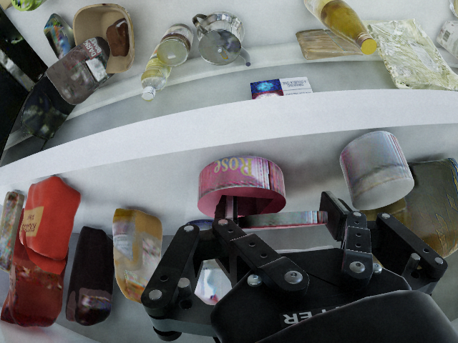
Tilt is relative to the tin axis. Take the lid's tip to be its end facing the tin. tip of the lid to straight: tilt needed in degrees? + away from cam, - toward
+15°
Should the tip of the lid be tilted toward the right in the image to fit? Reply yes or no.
no
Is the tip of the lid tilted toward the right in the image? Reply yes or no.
yes
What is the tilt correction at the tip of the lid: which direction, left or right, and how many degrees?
Left, 2°
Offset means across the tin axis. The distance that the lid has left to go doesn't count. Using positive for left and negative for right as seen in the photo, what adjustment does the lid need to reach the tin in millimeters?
+29.4 mm
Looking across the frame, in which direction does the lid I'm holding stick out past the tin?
To the right.
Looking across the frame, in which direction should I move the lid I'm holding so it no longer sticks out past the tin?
To the left.
